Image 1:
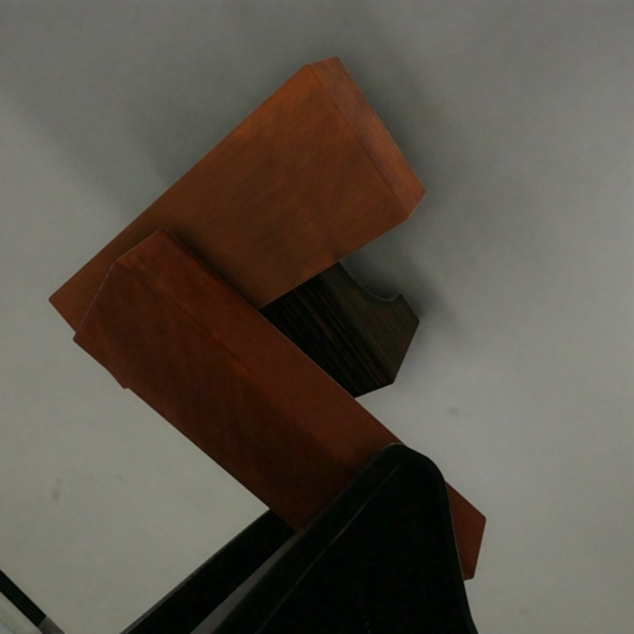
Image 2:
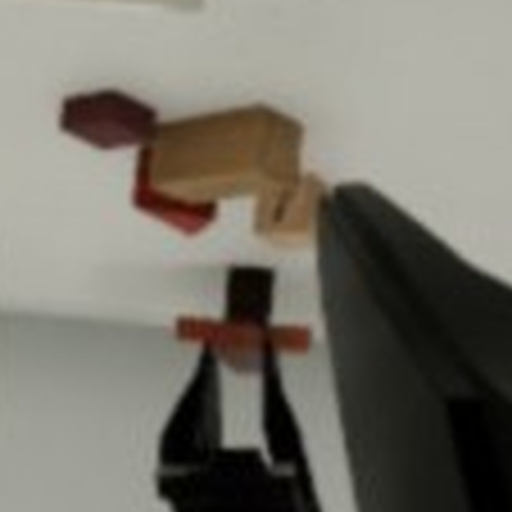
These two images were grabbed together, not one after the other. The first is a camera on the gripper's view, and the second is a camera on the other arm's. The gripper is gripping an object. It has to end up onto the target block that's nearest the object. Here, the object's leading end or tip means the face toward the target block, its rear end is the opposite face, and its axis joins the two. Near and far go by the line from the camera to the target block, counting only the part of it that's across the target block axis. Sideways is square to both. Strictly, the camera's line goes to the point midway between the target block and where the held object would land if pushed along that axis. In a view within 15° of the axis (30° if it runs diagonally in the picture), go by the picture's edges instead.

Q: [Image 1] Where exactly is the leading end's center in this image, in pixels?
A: (295, 405)

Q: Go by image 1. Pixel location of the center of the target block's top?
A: (305, 350)

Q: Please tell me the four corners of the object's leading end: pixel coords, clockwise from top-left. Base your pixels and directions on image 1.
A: (163, 224), (489, 517), (398, 548), (116, 302)

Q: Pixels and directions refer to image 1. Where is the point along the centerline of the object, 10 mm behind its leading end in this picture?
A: (274, 438)

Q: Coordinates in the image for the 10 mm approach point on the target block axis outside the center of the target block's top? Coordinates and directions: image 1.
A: (288, 374)

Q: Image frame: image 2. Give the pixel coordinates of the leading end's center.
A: (244, 338)

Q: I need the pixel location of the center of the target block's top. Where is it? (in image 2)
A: (247, 316)

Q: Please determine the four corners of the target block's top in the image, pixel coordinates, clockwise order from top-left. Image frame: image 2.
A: (225, 309), (272, 313), (269, 323), (223, 319)

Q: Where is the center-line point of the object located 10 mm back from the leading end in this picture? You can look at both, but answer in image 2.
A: (245, 354)

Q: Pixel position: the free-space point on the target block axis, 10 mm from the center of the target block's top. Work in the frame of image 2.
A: (246, 331)

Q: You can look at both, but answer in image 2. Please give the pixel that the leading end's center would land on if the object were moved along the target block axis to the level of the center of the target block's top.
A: (246, 315)

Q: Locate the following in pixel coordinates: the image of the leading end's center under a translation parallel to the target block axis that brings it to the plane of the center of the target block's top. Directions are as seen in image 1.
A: (320, 366)

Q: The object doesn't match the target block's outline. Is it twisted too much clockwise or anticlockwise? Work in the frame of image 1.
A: anticlockwise

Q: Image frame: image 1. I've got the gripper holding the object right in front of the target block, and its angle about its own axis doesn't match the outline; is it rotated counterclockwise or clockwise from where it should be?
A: It's rotated 13° counterclockwise from where it should be.

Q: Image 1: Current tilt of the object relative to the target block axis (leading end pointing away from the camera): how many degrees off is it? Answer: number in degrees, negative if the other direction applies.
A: -6

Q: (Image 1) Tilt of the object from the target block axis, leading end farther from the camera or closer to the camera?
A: Closer

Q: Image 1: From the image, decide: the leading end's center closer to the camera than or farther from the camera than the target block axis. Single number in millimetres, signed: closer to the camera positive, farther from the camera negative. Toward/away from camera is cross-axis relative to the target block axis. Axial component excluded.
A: -2

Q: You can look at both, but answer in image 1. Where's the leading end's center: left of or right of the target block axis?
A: Right

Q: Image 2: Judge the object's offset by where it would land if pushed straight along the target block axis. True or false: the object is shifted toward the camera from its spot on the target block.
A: True

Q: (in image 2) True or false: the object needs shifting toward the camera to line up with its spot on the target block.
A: False
